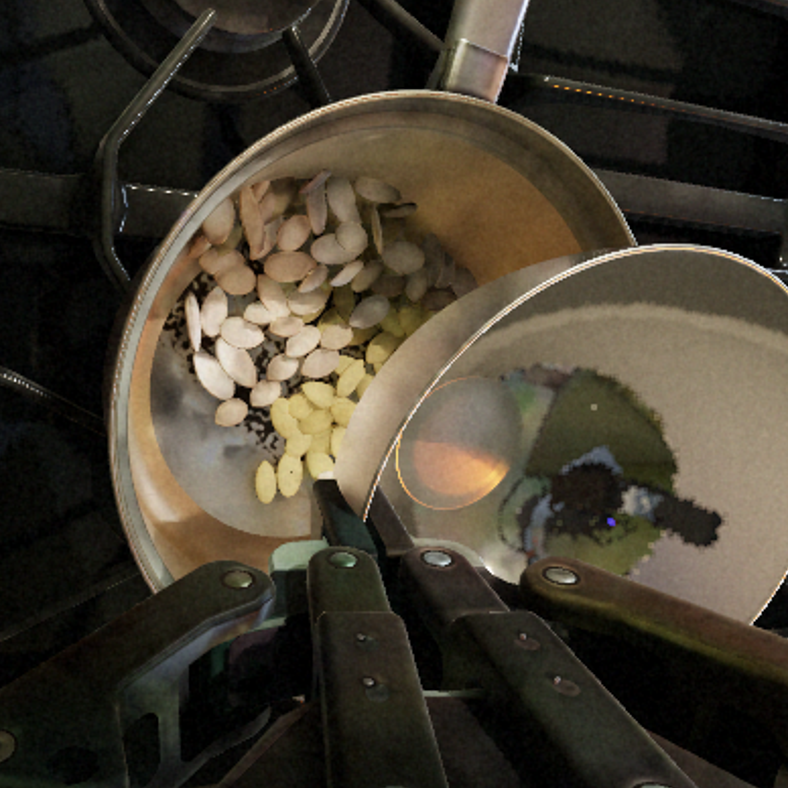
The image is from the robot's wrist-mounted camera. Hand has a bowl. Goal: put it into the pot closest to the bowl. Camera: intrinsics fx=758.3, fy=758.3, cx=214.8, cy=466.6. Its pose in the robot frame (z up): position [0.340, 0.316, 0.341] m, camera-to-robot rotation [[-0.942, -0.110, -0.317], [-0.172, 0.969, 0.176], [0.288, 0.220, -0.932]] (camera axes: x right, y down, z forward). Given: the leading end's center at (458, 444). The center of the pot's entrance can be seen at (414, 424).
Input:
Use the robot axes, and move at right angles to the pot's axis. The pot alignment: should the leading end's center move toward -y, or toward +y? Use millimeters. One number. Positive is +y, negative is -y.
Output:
-3.0

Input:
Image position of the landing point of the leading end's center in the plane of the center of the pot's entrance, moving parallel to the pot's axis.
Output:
(441, 438)

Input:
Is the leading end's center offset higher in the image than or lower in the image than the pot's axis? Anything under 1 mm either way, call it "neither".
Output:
Lower

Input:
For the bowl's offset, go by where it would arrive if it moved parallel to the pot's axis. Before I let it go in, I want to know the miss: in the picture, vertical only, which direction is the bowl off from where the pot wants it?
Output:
Down

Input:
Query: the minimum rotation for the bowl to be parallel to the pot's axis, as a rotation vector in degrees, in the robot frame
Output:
[8, 1, 0]

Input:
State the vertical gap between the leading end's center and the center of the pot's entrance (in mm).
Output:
9.0 mm

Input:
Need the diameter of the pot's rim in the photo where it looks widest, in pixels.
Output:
612 px

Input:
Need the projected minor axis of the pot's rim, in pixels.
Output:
523 px

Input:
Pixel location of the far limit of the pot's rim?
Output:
(631, 494)

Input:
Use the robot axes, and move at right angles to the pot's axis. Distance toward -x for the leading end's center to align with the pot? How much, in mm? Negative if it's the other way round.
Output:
-10.2

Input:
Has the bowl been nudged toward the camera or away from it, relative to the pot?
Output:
Away from it

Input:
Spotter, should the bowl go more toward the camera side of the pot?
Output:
Yes

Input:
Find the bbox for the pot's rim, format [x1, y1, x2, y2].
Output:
[115, 99, 654, 696]

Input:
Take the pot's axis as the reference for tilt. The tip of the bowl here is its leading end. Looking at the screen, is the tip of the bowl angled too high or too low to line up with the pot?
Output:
Too high

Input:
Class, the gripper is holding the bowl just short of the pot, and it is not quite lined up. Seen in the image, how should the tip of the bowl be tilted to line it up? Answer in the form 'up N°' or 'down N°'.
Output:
down 8°

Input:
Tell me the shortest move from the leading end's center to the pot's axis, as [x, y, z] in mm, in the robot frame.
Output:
[10.2, -3.0, 0.0]

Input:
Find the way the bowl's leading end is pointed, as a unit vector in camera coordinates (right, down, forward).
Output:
[-0.27, -0.36, 0.89]

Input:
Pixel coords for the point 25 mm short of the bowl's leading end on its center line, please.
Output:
(512, 476)
